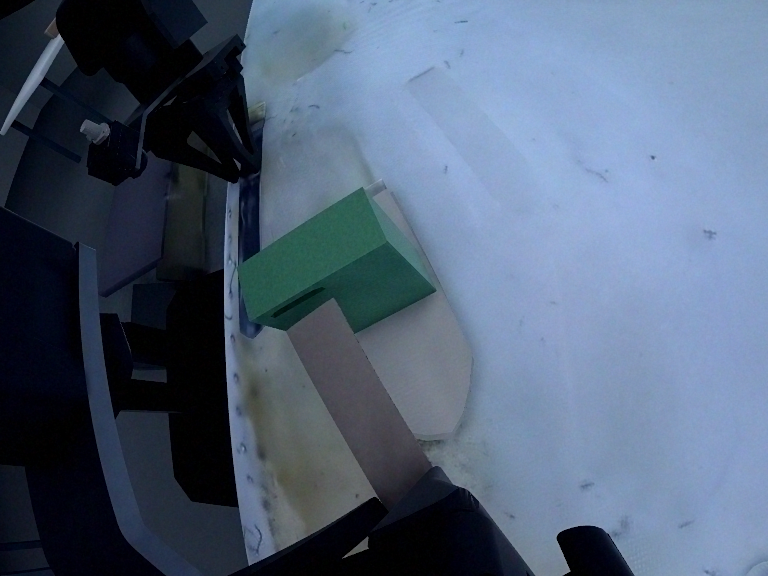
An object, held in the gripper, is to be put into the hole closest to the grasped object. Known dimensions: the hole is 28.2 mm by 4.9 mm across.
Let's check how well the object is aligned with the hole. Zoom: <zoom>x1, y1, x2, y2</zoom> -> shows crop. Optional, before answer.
<zoom>180, 200, 530, 550</zoom>
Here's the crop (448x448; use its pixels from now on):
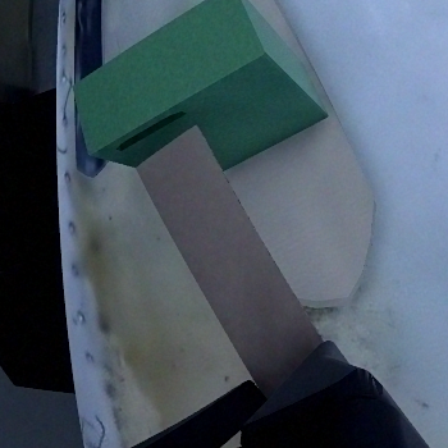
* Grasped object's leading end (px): (165, 147)
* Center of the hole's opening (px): (148, 131)
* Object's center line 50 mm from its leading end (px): (243, 288)
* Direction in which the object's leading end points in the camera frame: [-0.50, -0.81, 0.30]
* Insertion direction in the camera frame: [-0.36, -0.85, 0.38]
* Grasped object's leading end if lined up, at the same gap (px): (157, 157)
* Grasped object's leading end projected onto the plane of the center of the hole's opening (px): (156, 120)
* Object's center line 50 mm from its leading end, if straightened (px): (219, 299)
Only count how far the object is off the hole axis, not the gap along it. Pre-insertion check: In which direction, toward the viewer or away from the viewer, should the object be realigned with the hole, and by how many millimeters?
Away from the viewer, 6.2 mm
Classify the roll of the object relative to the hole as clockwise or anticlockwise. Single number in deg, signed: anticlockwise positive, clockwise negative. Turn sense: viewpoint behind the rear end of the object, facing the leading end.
-1
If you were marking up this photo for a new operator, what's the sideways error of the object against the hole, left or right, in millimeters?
Right, 3.5 mm
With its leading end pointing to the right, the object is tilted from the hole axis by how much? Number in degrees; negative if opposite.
-9
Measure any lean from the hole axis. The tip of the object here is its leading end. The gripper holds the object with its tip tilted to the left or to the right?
The tip is tilted to the left.
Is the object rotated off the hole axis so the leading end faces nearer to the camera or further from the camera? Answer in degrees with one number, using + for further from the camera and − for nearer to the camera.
-2
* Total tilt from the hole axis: 9°
